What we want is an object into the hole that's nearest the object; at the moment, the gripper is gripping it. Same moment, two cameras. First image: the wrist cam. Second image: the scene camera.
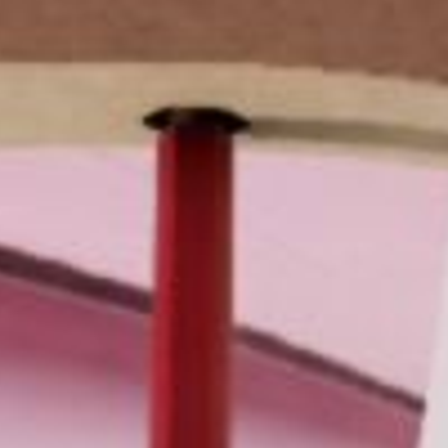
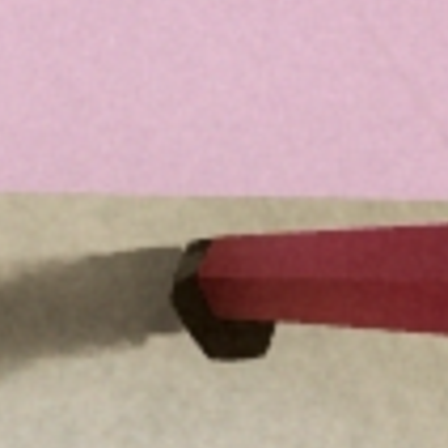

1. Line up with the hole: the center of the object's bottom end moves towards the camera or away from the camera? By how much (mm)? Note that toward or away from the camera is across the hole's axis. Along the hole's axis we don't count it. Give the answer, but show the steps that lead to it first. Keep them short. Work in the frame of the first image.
The first image: leading end at [195, 139], hole at [196, 122]
The second image: leading end at [234, 275], hole at [227, 297]
Let g be the gap along the axis, d the offset away from the first image's camera, and s the offset to the right in the first image
s ≈ -0.1 mm
In the first image it looks 2.2 mm out along the axis: 0.94 g + 0.33 d = 2.2
In the second image it looks -1.4 mm across the axis (down is positive): -0.92 d - 0.4 s = -1.4
Solving: g = 1.8 mm, d = 1.6 mm
Answer: towards, 1.6 mm
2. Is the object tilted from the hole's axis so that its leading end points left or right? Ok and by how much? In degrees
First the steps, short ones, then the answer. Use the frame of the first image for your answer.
Leading end at [195, 139]
30 mm back along its center line: [191, 346]
If it were straight, that would be at [188, 368]
The difference has a component of 2.3 px right
At about 9.12 px/mm, that's 2.3 / 9.12 = 0.3 mm
Its tail end leans asin(0.3 / 30) = 1° that way, so its leading end points left
Answer: left, 1 degree
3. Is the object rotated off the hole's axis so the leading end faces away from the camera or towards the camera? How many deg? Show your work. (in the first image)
If it were straight, the object would be seen about 72° from end-on
It's seen about 54° from end-on
Its tail end leans 72 - 54 = 18° towards the camera, so its leading end points away from the camera
Answer: away, 18 degrees
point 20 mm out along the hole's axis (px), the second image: [349, 225]
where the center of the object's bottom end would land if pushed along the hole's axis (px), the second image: [225, 281]
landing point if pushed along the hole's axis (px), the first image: [195, 126]
